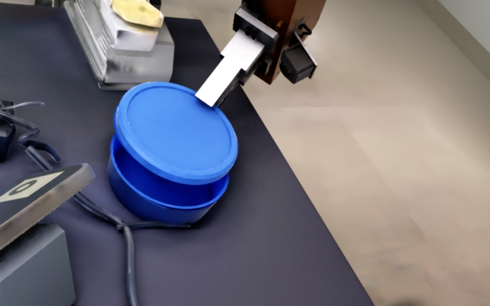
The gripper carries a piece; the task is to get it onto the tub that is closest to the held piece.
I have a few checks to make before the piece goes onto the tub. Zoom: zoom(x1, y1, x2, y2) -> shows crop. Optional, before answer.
zoom(30, 60, 270, 300)
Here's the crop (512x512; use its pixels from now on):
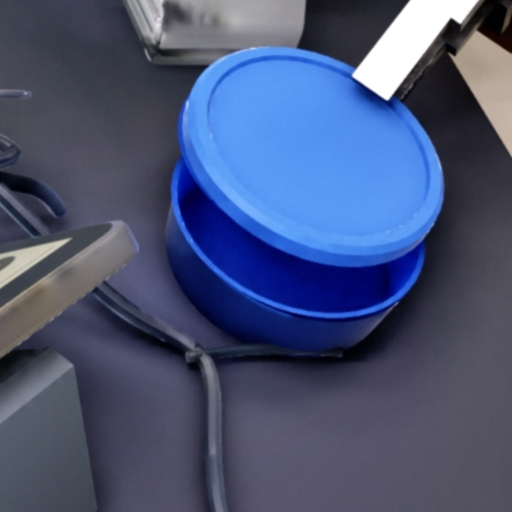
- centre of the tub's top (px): (302, 212)
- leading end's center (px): (313, 157)
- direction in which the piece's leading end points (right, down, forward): [-0.40, 0.67, 0.63]
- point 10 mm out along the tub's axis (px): (311, 193)
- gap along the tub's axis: 7.1 mm
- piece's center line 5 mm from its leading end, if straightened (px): (318, 147)
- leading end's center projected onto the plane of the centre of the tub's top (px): (307, 171)

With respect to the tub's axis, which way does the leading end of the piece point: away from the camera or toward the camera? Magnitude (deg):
0°

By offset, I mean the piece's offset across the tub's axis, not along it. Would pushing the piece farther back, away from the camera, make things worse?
Yes

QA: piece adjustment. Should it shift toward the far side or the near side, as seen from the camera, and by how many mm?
Near side, 20.4 mm

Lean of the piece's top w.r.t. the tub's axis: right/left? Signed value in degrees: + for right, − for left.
0

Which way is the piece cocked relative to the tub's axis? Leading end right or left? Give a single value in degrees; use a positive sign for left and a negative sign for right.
0
